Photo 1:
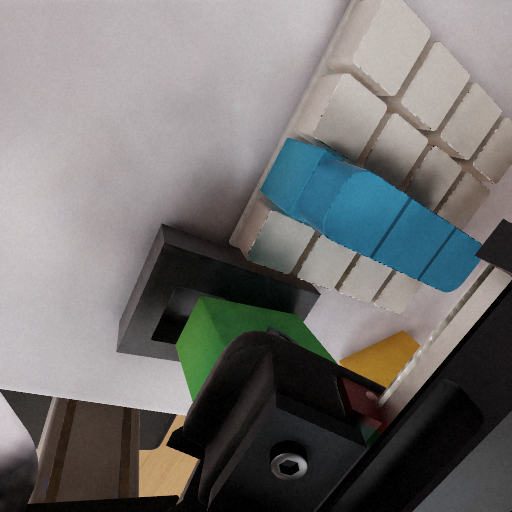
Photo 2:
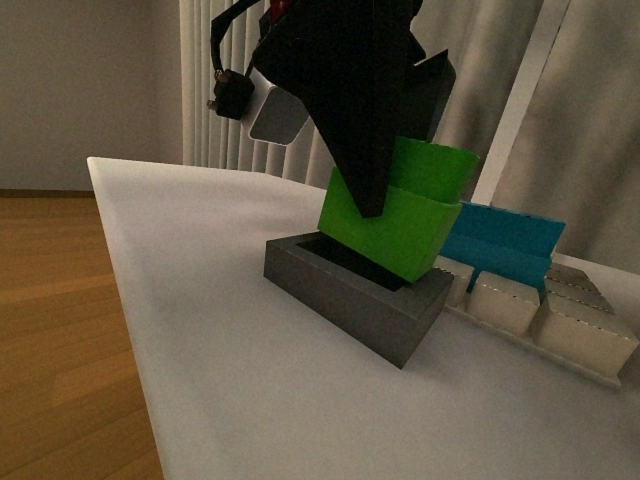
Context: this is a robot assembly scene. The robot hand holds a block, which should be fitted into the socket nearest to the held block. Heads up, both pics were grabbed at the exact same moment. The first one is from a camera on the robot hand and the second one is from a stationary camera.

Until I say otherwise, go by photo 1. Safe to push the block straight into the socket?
Not yet. Tilt the block's rear end 5 degrees to the left and 5 degrees toward the viewer, pivoting on its leading end. Shift the block 8.7 mm to the left. Then push it straight in.
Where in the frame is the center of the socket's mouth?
(222, 326)
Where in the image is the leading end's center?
(241, 328)
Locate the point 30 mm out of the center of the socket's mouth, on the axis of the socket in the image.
(237, 368)
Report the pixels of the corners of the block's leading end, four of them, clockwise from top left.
(200, 295), (297, 314), (272, 354), (174, 345)
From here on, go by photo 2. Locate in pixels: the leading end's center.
(371, 247)
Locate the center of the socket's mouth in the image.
(353, 258)
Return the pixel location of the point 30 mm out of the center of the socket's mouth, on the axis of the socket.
(364, 207)
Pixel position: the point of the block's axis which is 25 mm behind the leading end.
(386, 206)
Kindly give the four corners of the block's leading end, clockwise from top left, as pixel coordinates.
(316, 228), (344, 224), (431, 268), (411, 283)
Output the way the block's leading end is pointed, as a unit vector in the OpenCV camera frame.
[-0.25, 0.89, 0.38]
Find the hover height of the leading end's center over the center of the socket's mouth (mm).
7.5 mm
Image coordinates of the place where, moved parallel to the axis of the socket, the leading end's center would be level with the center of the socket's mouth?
(368, 259)
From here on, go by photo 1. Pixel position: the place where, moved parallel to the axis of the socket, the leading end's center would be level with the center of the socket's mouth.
(237, 319)
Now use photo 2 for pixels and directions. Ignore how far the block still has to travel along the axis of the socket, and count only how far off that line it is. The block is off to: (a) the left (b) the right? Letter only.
b
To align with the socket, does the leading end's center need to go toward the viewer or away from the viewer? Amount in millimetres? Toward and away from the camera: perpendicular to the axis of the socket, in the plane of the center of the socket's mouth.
toward, 2.7 mm
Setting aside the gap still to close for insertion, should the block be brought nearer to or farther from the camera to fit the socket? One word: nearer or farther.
nearer
